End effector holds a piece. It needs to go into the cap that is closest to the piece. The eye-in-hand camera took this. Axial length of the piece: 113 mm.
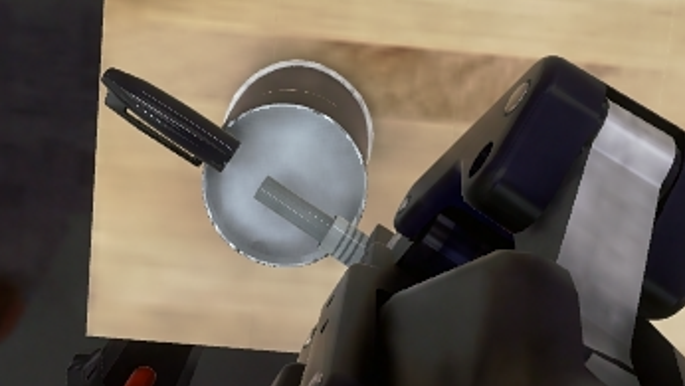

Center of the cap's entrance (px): (231, 157)
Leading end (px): (261, 186)
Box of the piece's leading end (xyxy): [253, 175, 268, 197]
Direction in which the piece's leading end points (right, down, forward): [-0.84, -0.54, 0.09]
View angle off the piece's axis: 85°
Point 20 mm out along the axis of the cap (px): (278, 189)
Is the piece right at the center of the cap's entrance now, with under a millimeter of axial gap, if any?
No
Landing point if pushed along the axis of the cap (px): (226, 163)
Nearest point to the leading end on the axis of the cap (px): (264, 179)
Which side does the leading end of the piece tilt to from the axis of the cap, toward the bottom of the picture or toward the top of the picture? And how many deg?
0°
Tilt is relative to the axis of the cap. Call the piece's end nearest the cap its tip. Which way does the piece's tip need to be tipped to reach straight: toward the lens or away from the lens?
Toward the lens, by 9°.
